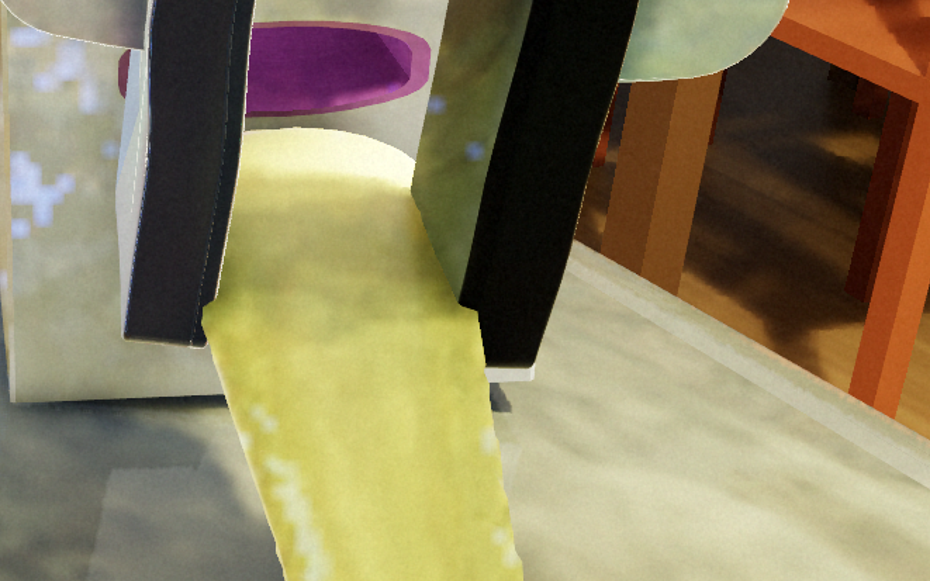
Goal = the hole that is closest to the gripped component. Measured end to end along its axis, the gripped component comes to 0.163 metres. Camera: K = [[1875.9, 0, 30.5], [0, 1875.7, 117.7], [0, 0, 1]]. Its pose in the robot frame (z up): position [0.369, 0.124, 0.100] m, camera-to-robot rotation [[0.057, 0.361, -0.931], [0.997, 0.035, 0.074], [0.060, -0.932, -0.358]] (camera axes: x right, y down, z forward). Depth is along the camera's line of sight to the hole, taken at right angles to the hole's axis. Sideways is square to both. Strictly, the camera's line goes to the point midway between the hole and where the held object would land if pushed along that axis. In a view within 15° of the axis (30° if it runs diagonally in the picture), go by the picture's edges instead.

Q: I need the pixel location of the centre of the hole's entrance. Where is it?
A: [274, 69]
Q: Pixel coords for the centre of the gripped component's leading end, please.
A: [285, 137]
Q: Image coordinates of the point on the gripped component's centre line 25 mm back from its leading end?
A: [325, 242]
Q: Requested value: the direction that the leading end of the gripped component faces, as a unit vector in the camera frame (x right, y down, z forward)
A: [-0.01, -0.34, 0.94]
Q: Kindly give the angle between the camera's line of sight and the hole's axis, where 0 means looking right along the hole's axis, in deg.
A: 22
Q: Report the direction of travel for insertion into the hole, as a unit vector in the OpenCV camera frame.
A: [-0.06, -0.36, 0.93]
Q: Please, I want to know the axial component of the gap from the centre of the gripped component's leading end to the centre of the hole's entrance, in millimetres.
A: 10
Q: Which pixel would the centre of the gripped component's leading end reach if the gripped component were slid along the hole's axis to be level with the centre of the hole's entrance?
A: [267, 100]
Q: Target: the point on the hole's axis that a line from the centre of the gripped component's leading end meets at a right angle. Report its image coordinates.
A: [293, 105]
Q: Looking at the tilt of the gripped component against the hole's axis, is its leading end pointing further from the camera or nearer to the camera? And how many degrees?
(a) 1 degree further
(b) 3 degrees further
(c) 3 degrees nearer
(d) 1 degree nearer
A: b
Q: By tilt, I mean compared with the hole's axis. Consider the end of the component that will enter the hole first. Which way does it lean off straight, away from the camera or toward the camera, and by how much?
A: Away from the camera, 3°
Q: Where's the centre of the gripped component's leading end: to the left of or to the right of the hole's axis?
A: Left
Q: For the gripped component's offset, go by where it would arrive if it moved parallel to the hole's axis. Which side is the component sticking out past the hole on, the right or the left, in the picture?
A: left
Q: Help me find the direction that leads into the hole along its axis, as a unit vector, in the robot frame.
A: [-1.00, 0.00, 0.00]
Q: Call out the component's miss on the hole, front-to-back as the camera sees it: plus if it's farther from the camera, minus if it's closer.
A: +3 mm
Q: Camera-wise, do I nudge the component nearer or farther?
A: nearer
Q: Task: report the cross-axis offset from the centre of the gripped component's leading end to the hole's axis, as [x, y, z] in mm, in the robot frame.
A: [0.0, 0.4, 3.3]
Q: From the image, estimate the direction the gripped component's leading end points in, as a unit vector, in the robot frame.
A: [-1.00, 0.05, -0.02]
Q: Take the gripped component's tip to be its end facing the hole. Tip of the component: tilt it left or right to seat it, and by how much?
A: Left by 2°
